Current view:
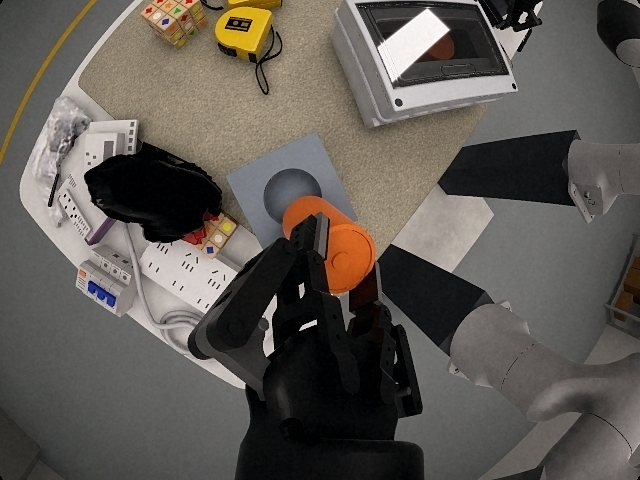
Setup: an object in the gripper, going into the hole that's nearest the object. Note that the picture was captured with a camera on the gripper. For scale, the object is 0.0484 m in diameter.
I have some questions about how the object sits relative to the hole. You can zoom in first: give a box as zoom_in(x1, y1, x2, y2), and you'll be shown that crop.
zoom_in(210, 120, 390, 300)
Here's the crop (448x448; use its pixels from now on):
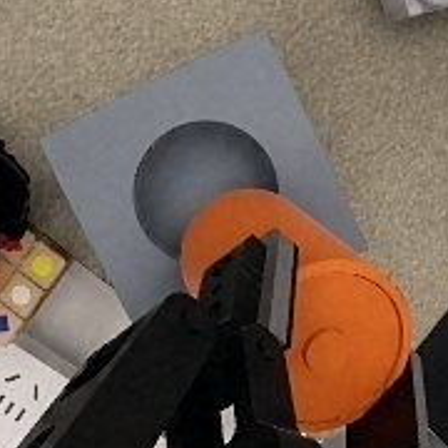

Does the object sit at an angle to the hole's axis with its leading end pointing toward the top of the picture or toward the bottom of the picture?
up

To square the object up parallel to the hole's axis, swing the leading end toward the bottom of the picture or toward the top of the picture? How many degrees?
down, 11°

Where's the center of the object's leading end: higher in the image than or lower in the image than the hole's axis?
lower

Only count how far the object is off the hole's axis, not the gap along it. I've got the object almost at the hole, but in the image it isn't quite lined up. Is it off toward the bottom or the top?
bottom

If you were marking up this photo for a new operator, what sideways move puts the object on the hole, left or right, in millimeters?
Left, 14.1 mm

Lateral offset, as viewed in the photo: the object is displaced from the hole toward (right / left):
Right

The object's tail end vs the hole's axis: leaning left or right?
right
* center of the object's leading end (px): [247, 254]
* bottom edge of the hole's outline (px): [206, 266]
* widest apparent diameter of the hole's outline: 146 px
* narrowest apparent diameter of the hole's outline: 143 px
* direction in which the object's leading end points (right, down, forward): [-0.28, -0.36, 0.89]
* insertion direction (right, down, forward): [-0.15, -0.18, 0.97]

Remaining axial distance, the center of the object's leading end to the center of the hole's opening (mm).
Unclear when looking along the axis: roughly 0 to 19 mm. A look from the side would settle it.
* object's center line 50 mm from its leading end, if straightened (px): [266, 274]
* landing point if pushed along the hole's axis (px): [245, 252]
